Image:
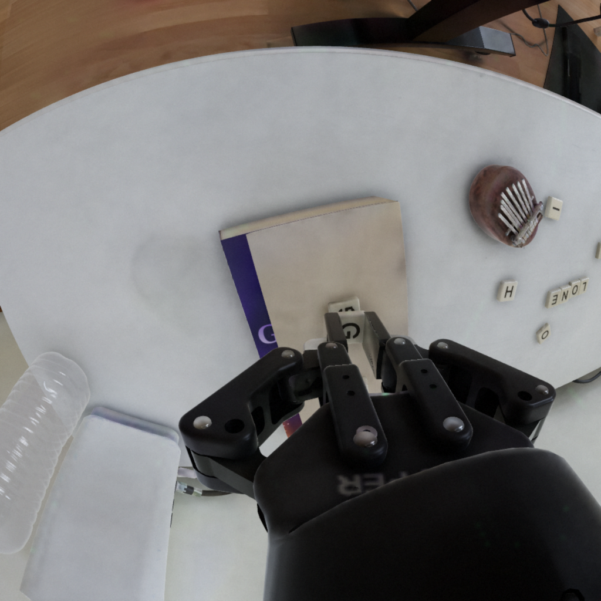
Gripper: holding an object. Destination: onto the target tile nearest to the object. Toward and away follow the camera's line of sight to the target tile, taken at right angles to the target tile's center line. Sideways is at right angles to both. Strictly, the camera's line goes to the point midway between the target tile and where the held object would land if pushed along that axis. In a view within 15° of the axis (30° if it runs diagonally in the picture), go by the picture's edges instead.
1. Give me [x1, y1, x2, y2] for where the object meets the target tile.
[290, 260, 390, 360]
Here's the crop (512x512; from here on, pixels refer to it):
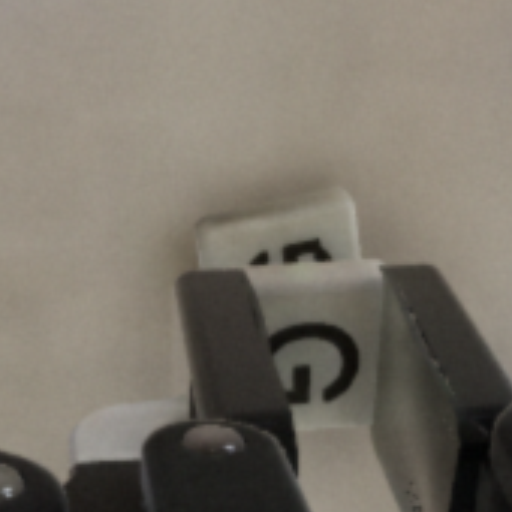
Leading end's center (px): (298, 337)
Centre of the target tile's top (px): (287, 285)
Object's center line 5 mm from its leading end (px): (305, 361)
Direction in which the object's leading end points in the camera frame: [-0.02, -0.45, 0.89]
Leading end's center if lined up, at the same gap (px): (318, 348)
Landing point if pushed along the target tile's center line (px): (268, 274)

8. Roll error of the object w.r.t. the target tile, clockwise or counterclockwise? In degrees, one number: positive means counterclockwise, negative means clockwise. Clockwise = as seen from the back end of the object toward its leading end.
-8

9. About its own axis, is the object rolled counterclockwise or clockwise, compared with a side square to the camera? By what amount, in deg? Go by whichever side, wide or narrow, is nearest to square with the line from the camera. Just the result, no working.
Clockwise, 16 degrees

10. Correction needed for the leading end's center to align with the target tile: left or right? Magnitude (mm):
Right, 1.5 mm

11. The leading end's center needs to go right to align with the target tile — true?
Yes

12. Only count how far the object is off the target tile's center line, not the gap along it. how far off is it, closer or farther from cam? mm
closer, 2.6 mm

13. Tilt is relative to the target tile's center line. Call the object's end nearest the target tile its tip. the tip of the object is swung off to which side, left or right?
right

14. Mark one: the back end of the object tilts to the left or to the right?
left
